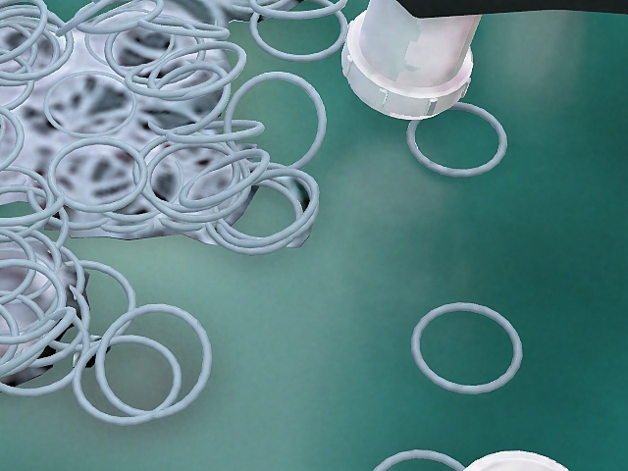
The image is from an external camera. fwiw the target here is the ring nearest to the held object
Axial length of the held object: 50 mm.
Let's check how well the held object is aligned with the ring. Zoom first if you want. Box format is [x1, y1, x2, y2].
[260, 0, 610, 350]
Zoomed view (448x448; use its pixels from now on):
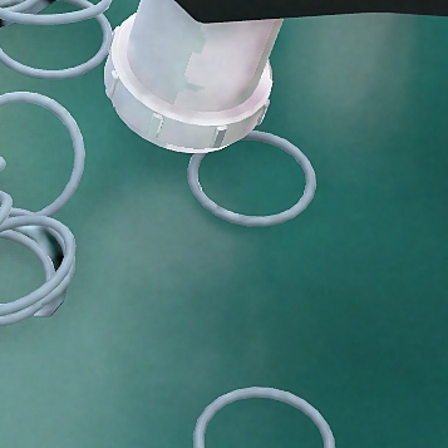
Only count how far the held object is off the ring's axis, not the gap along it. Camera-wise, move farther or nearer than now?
Nearer
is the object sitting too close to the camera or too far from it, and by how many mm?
too far from the camera, 1.3 mm
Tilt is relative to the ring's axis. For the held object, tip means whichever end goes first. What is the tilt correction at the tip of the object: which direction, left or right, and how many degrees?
Right, 9°
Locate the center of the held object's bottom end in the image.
(179, 100)
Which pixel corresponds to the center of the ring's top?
(252, 174)
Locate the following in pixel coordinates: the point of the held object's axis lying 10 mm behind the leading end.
(192, 62)
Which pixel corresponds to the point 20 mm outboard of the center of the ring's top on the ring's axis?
(265, 97)
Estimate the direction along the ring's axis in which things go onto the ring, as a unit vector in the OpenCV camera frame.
[-0.05, 0.64, 0.76]
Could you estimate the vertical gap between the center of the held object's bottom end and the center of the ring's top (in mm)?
15.1
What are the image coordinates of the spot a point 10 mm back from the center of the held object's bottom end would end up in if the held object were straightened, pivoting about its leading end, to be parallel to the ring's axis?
(184, 60)
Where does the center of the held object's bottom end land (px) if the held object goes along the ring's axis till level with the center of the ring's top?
(172, 157)
